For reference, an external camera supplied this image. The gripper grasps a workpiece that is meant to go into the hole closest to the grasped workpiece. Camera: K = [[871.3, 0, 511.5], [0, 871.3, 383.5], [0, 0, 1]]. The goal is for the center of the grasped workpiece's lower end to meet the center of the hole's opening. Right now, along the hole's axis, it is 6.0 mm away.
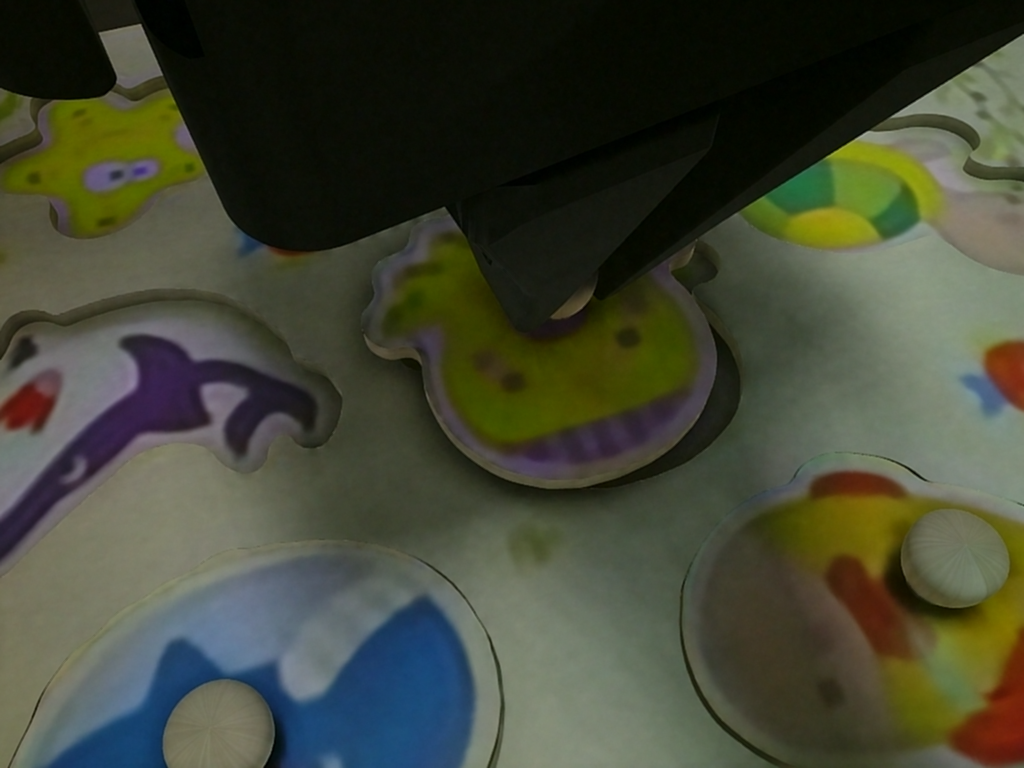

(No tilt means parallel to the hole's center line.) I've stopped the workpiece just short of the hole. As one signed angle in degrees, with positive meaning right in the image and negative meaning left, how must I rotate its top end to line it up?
-3°

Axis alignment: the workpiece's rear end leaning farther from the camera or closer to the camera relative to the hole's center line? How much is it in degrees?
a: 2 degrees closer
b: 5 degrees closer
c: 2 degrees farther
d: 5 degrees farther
b

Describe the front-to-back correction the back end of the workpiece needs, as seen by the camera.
Leaning away from the camera

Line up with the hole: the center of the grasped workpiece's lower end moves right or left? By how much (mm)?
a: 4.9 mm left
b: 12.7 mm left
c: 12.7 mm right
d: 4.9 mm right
d

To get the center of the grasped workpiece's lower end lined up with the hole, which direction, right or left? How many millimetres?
4.9 mm right

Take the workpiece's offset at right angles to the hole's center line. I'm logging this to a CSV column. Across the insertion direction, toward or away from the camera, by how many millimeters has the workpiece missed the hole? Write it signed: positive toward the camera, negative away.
2.5
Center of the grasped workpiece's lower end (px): (548, 318)
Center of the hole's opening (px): (576, 328)
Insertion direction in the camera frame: [0.04, 0.56, 0.83]
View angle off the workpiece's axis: 33 degrees
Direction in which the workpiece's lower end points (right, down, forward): [0.00, 0.48, 0.88]
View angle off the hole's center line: 38 degrees
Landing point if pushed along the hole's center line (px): (548, 340)
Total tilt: 6 degrees
